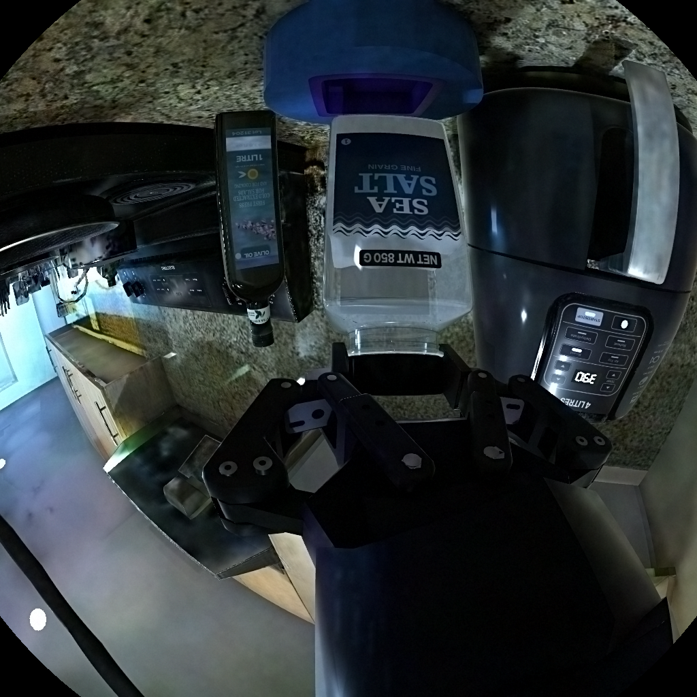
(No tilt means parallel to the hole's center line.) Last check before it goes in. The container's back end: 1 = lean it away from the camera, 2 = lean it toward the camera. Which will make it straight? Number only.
1
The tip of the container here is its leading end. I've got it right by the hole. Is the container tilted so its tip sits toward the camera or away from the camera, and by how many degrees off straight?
Tip away from the camera, 32°
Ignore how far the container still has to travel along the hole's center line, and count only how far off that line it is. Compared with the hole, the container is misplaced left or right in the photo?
Right
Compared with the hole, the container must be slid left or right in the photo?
Left
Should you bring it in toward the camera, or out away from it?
Out away from it
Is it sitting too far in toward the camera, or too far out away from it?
Too far in toward the camera
